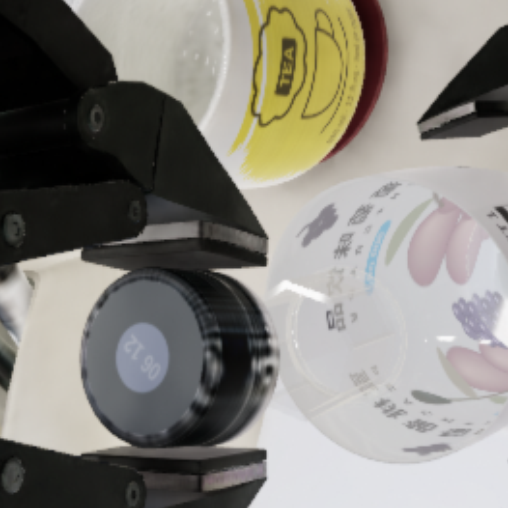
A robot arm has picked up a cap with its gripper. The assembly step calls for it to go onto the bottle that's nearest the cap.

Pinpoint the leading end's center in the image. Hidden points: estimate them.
[207, 358]

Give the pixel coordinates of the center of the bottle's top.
[294, 352]

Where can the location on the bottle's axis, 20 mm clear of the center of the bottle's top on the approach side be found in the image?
[230, 374]

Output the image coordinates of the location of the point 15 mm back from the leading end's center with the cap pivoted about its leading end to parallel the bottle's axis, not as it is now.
[155, 375]

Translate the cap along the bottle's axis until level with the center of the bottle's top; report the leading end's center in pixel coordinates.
[235, 349]

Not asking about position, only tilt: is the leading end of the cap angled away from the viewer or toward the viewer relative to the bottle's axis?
away

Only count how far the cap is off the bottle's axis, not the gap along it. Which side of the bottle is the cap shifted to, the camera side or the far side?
The far side, 13.4 mm.

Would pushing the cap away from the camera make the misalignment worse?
Yes

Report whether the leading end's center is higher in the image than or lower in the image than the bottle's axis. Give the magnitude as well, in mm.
3.9 mm higher

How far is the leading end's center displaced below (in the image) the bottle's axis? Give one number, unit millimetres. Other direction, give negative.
-3.9
